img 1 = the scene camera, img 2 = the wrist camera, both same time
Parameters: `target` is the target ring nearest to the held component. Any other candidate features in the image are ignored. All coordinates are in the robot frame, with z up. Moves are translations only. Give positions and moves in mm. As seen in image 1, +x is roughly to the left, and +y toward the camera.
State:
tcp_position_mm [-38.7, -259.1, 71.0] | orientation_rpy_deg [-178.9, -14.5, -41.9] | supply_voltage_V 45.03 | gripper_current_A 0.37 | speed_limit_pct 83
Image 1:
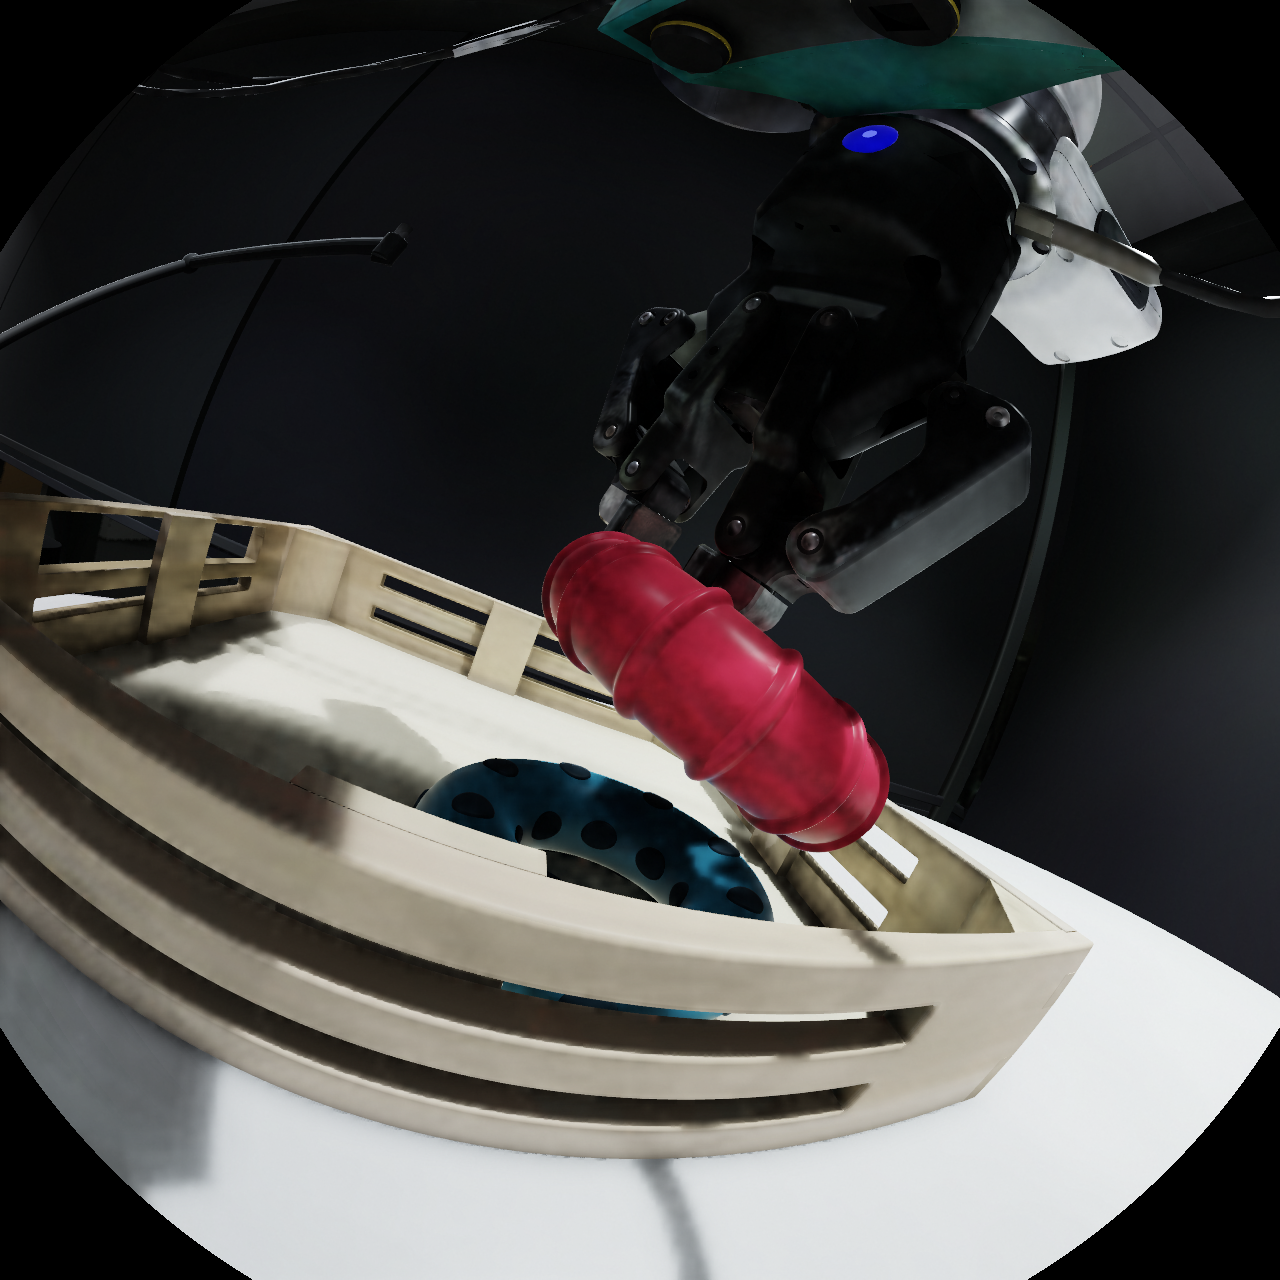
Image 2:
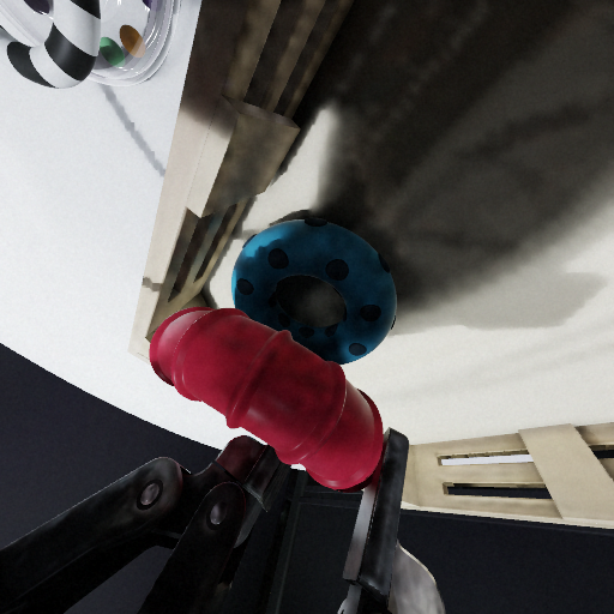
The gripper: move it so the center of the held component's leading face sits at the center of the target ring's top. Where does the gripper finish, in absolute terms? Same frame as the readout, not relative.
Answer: [-34.4, -256.1, 44.1]

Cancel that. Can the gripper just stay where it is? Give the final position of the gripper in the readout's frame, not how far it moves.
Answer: [-38.7, -259.1, 71.0]
